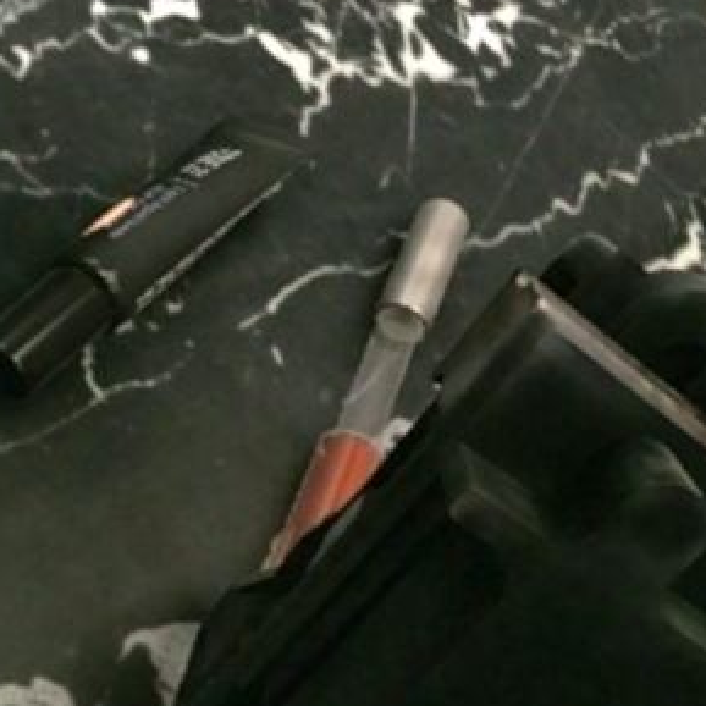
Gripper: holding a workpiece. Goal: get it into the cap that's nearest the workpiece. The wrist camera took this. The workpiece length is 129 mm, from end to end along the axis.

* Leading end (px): [393, 336]
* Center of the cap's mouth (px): [400, 324]
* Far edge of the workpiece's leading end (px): [388, 350]
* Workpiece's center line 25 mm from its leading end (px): [365, 412]
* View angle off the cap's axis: 48°
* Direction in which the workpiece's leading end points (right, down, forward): [0.30, -0.77, 0.57]
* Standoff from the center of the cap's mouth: 0.0022 m
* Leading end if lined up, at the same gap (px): [397, 331]
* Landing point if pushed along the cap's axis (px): [396, 330]
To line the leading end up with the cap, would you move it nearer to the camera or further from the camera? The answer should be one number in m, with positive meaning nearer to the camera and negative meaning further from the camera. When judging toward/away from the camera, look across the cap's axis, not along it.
0.0025
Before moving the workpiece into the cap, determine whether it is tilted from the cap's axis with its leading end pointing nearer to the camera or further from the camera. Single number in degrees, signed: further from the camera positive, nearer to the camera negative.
3
